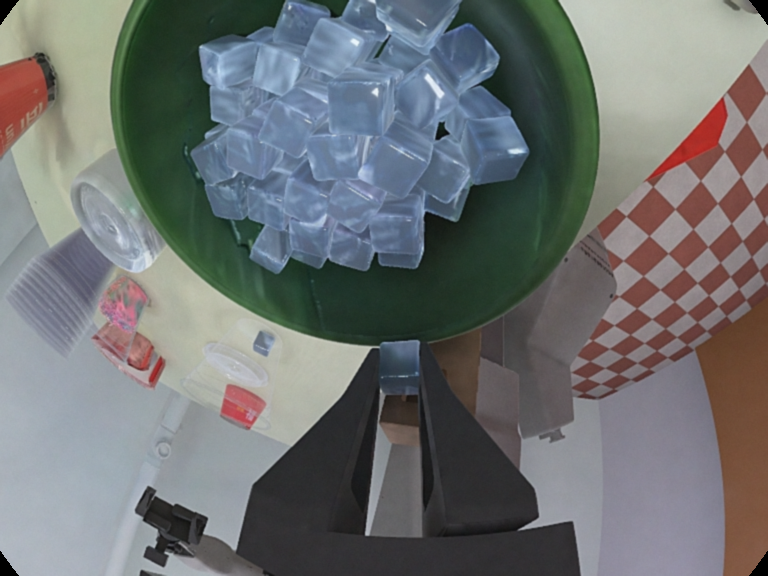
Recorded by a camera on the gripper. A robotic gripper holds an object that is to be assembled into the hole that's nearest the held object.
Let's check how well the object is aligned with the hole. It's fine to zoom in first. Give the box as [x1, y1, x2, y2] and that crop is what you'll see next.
[360, 290, 510, 440]
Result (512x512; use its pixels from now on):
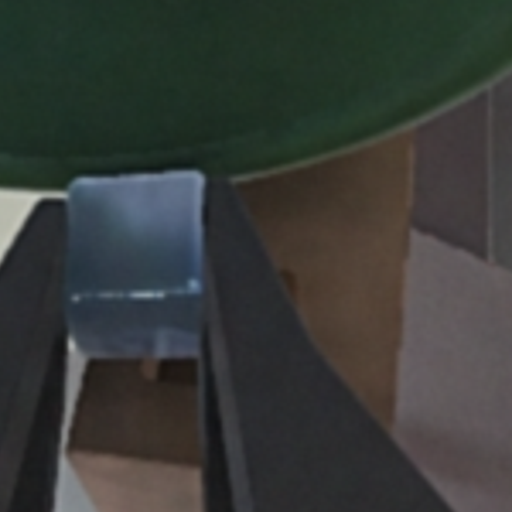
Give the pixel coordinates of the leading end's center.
[152, 299]
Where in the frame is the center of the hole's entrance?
[222, 324]
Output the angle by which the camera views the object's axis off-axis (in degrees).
27 deg
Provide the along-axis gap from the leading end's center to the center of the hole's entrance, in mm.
9.1 mm
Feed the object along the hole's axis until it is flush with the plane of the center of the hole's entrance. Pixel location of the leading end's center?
[160, 329]
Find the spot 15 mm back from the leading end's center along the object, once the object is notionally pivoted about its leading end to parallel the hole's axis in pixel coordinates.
[138, 241]
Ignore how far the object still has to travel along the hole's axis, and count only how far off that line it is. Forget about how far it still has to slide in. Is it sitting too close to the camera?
No
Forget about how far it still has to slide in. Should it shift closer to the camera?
Yes
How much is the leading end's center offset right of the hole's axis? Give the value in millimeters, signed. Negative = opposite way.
-8.4
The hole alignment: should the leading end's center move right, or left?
right
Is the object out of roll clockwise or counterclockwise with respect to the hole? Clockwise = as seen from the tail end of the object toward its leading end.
counterclockwise
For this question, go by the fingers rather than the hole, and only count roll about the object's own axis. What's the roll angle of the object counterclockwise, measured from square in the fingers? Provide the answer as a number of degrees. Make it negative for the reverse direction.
-1
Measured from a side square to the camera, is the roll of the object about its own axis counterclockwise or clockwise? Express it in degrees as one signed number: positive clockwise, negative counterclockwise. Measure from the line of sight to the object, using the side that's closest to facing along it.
18
